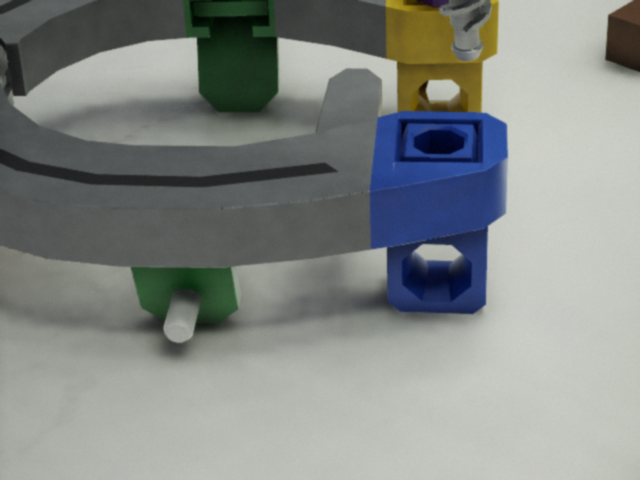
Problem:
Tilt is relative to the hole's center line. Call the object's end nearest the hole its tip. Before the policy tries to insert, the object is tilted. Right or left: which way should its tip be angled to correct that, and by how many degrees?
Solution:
Left, 3 degrees
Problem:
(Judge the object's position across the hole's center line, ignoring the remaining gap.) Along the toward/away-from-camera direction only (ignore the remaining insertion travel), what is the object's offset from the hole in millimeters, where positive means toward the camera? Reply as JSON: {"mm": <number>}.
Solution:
{"mm": 7}
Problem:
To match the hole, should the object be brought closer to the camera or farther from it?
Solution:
Farther
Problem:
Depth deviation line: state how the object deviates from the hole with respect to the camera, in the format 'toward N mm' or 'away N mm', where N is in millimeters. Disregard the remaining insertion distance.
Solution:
toward 7 mm
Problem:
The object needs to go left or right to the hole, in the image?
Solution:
Left
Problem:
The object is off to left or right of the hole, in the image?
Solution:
Right
